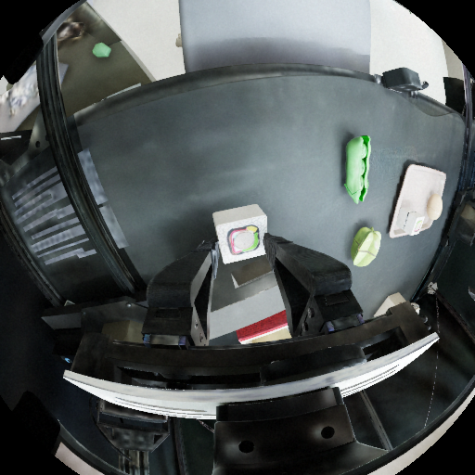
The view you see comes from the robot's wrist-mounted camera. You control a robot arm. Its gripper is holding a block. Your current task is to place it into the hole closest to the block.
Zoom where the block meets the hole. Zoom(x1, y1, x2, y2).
zoom(190, 170, 320, 300)
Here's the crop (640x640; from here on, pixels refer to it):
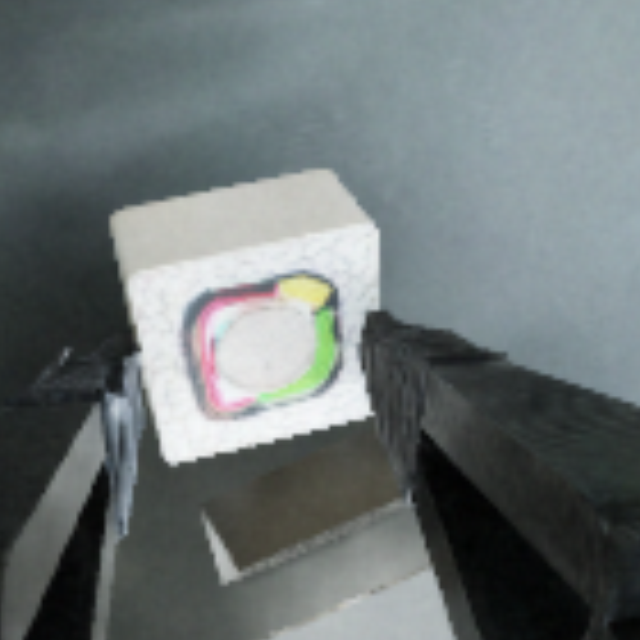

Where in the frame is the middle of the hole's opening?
(304, 501)

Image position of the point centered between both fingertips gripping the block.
(246, 343)

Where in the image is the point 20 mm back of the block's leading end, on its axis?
(249, 305)

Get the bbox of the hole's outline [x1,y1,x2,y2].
[198, 423, 421, 586]

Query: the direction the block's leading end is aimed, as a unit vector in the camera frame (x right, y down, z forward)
[0.10, 0.81, 0.57]

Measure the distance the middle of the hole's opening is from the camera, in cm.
18.4 cm

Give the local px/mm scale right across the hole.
5.3

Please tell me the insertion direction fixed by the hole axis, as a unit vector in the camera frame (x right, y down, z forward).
[0.35, 0.76, 0.55]

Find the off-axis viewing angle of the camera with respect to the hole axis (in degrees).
46

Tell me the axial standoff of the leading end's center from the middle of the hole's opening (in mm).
26

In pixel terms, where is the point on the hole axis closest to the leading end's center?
(258, 402)

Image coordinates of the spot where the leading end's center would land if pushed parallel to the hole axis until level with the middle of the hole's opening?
(305, 501)

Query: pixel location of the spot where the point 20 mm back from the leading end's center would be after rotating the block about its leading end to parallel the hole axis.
(218, 312)

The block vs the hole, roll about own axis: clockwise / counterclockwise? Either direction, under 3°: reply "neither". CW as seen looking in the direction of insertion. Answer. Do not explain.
neither

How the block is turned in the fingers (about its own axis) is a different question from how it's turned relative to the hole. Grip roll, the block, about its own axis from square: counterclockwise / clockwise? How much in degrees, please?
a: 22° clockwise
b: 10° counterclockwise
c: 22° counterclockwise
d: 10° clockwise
b

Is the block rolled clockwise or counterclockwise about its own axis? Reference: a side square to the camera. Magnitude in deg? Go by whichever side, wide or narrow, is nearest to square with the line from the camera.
11° counterclockwise
